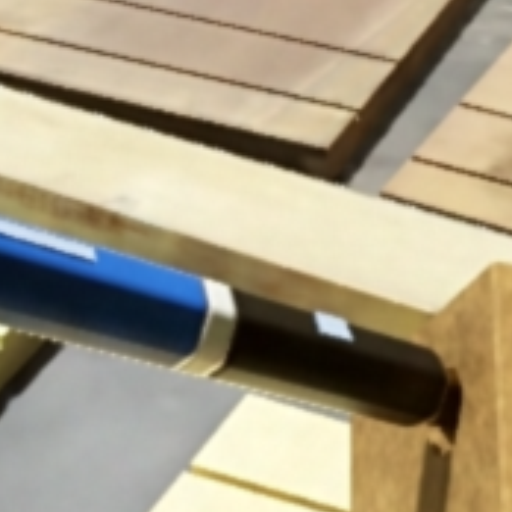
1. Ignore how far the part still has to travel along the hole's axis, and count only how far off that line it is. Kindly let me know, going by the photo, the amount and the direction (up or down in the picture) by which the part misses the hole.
Up, 1.8 mm
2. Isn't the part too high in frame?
Yes
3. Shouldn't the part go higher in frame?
No
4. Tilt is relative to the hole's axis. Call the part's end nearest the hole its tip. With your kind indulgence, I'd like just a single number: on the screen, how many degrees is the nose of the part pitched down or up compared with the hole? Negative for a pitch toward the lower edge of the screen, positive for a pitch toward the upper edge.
-7°
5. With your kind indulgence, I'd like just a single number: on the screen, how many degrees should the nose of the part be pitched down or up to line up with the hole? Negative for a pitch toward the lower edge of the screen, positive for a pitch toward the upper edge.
+7°
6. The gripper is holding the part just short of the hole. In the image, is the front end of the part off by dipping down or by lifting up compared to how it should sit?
down
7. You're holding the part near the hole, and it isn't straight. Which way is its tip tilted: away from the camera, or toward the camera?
away
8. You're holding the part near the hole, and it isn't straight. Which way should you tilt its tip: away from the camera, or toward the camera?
toward
